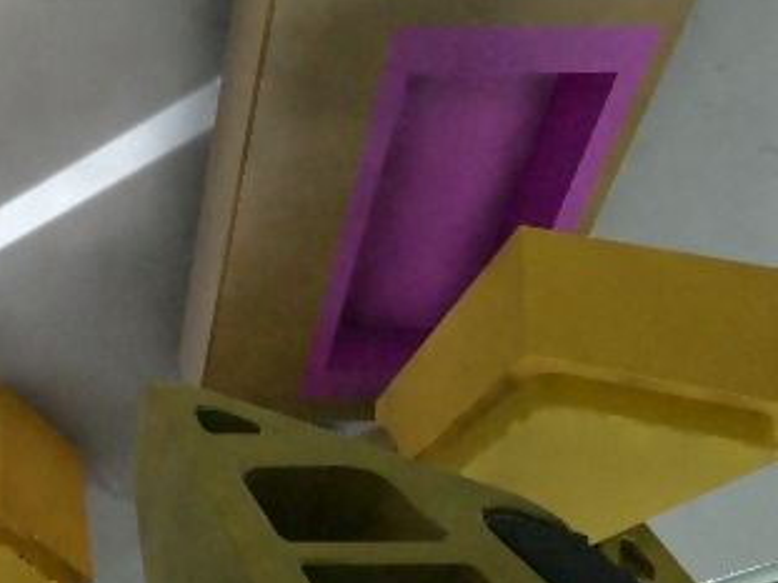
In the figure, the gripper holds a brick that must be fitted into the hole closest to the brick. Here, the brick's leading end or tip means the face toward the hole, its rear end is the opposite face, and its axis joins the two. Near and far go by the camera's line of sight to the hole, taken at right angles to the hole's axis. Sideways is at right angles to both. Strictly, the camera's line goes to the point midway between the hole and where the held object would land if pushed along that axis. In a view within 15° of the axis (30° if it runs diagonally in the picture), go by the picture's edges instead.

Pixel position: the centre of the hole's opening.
[454, 238]
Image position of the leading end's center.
[541, 350]
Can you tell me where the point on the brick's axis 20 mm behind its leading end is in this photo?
[547, 472]
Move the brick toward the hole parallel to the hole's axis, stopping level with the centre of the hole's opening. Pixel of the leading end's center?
[455, 240]
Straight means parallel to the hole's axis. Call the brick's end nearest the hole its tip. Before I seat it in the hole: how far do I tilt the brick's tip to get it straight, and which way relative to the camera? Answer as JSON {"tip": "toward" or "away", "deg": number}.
{"tip": "away", "deg": 8}
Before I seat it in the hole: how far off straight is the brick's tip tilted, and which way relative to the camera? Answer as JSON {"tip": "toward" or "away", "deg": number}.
{"tip": "toward", "deg": 8}
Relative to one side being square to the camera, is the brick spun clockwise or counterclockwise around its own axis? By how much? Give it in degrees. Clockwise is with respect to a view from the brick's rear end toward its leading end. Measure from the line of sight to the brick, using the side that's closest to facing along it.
clockwise, 24°
